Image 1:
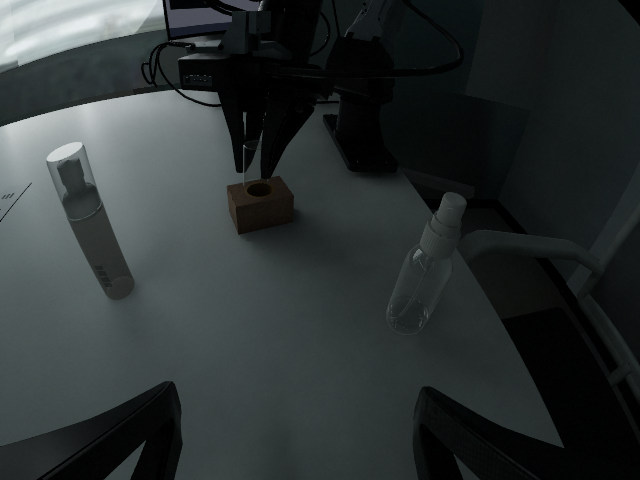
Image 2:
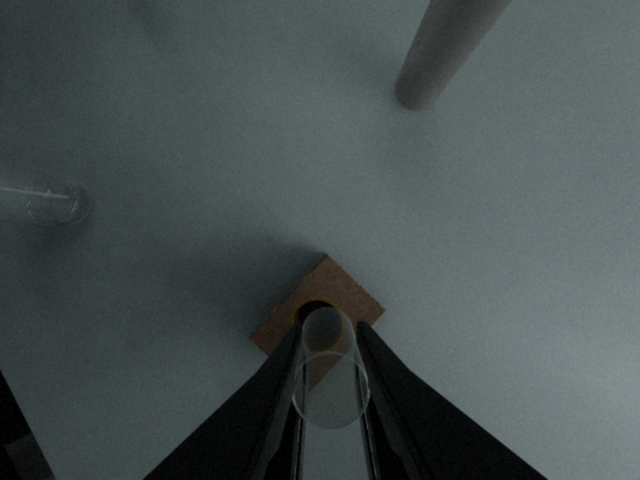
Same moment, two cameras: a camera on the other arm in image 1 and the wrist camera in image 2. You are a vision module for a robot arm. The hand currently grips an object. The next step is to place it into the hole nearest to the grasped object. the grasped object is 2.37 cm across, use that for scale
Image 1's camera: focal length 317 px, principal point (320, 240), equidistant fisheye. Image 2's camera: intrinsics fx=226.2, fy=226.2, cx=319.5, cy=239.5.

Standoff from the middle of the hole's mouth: 4.5 mm
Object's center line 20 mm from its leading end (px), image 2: (328, 354)
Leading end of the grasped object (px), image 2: (327, 331)
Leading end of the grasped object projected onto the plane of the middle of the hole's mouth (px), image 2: (327, 328)

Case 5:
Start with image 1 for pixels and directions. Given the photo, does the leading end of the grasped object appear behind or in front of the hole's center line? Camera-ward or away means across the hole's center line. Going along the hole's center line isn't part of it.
Behind

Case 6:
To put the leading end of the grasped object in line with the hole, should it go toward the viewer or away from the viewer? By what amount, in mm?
Toward, 3.8 mm
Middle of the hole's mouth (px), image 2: (317, 325)
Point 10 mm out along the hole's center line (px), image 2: (316, 333)
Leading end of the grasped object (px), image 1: (255, 183)

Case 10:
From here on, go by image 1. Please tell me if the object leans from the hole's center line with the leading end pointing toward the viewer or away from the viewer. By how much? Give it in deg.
Toward, 3°

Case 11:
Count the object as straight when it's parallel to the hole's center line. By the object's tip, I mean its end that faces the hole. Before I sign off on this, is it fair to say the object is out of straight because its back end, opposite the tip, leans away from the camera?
Yes
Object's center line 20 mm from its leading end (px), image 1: (255, 165)
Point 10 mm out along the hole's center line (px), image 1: (259, 180)
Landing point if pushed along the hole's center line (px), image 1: (255, 187)

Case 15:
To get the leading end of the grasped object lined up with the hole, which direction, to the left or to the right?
Right
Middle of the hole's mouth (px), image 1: (259, 189)

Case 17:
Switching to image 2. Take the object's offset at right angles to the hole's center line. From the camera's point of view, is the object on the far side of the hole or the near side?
The far side

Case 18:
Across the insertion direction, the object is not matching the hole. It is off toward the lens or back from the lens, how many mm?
Back from the lens, 1.4 mm.

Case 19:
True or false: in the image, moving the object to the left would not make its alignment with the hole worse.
True
